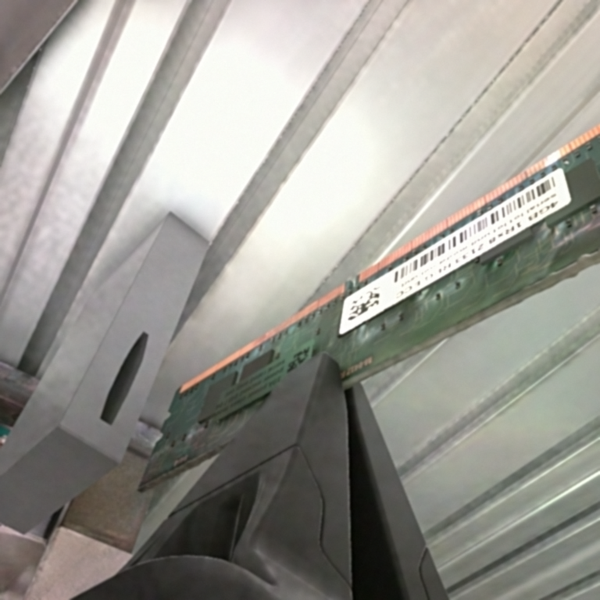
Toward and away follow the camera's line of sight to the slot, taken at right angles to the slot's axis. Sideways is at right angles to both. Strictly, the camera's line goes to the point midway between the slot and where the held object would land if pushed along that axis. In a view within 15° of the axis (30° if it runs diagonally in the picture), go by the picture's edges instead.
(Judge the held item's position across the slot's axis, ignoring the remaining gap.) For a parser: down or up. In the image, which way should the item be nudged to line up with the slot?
up
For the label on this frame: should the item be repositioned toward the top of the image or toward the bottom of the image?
Top
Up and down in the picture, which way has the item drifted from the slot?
Down
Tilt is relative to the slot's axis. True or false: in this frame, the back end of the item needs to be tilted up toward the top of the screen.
True
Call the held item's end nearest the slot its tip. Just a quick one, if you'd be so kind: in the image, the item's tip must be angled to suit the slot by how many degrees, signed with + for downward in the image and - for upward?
+4°
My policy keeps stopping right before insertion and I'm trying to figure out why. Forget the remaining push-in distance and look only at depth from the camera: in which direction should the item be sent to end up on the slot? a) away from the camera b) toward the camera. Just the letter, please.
a
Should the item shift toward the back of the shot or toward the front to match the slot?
Toward the back
